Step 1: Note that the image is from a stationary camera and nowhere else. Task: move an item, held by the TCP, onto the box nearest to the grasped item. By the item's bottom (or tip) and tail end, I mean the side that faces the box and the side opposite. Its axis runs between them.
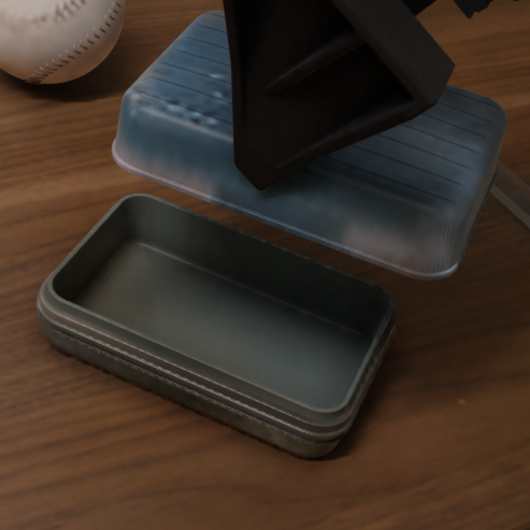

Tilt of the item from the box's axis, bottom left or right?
Right
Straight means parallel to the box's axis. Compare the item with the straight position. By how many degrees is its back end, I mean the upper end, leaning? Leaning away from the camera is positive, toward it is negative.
-3°
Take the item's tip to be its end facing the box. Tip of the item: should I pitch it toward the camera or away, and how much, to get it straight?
Toward, 3°
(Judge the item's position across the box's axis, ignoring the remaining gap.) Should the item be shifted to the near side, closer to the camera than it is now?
Yes
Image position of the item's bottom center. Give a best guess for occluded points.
[308, 159]
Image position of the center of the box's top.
[225, 292]
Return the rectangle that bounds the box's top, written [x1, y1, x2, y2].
[35, 185, 401, 422]
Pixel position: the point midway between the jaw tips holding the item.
[289, 112]
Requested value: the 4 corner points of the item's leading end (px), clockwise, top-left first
[197, 52], [504, 157], [447, 292], [97, 161]
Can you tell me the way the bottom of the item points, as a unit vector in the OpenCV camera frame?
[-0.11, 0.73, 0.68]
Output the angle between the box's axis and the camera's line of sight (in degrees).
48
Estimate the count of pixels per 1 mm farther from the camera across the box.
1.8
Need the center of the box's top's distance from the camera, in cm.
39.6 cm
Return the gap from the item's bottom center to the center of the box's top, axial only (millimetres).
57
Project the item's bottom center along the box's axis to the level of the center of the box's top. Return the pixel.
[276, 283]
